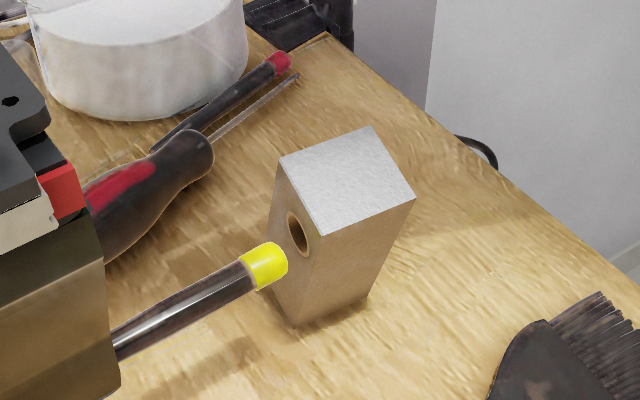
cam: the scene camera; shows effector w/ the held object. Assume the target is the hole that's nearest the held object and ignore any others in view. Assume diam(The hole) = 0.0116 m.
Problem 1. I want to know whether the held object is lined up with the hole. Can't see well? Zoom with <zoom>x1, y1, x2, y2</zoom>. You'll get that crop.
<zoom>150, 140, 390, 380</zoom>
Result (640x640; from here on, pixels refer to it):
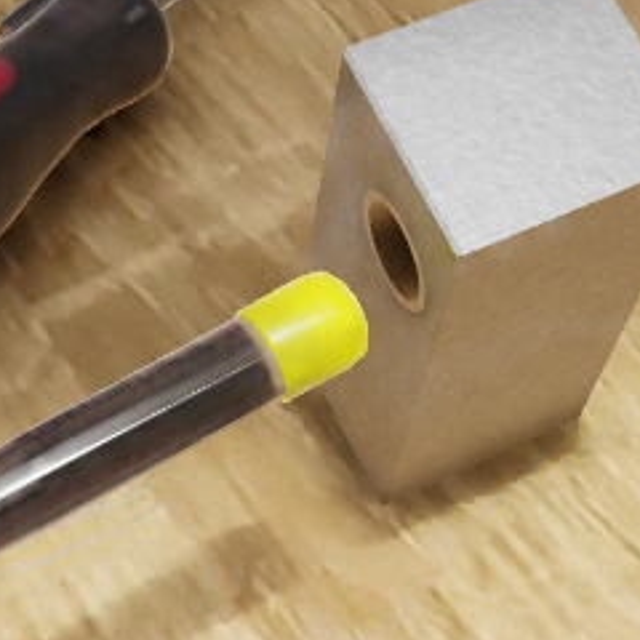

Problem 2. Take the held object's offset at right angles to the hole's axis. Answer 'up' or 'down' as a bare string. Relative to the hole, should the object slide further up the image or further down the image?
up

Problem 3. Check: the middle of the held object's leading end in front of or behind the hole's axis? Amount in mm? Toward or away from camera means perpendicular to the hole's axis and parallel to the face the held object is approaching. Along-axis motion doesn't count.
in front, 4.8 mm

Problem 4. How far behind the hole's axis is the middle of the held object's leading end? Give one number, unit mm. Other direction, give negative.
-4.8

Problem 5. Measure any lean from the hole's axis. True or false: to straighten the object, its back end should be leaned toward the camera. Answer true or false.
false

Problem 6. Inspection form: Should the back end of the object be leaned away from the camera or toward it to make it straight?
The back end should be leaned 5° away from the camera.
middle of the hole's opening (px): (393, 251)
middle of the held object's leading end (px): (348, 309)
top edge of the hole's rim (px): (373, 200)
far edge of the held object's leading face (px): (333, 315)
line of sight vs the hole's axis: 73 deg
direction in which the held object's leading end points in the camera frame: [0.81, -0.42, 0.41]
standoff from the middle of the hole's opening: 8.3 mm
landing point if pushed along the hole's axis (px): (420, 279)
